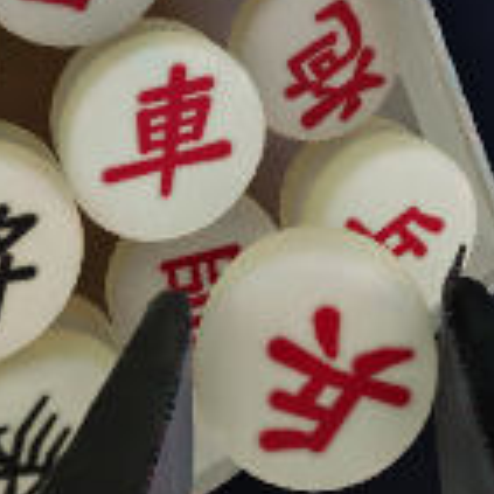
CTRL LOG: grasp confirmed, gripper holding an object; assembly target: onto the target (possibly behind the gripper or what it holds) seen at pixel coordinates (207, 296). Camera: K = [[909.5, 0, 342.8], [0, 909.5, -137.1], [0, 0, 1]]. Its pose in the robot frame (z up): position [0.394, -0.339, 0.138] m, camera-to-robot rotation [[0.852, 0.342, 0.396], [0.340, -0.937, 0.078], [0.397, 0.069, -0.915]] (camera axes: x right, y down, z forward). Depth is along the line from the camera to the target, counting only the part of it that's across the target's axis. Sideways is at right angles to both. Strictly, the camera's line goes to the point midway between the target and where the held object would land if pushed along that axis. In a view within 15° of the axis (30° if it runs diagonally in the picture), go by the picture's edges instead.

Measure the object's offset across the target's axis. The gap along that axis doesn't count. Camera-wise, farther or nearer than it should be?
Nearer

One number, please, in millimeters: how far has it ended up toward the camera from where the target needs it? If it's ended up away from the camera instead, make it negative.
+6.5 mm

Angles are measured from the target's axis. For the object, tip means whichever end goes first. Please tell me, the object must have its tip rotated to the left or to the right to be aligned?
To the left.

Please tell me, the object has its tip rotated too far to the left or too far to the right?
Too far to the right.

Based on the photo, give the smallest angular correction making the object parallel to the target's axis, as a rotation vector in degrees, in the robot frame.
[-6, 22, 0]

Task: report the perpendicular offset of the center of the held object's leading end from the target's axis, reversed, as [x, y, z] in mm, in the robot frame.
[-1.1, -11.1, 0.0]

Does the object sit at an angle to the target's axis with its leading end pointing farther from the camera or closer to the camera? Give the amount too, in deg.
Farther, 13 degrees

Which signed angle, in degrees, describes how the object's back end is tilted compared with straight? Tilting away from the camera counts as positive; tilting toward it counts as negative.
-13°

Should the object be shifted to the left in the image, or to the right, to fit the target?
It should be shifted to the left.

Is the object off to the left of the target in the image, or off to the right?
It's off to the right.

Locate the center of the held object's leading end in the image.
x=316, y=331

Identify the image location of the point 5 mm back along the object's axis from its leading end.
x=315, y=356

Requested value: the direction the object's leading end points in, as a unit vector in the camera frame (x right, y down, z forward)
[-0.02, -0.04, 1.00]

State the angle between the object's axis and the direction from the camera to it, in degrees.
29 degrees

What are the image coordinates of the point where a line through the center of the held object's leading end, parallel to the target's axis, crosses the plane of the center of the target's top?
x=241, y=222
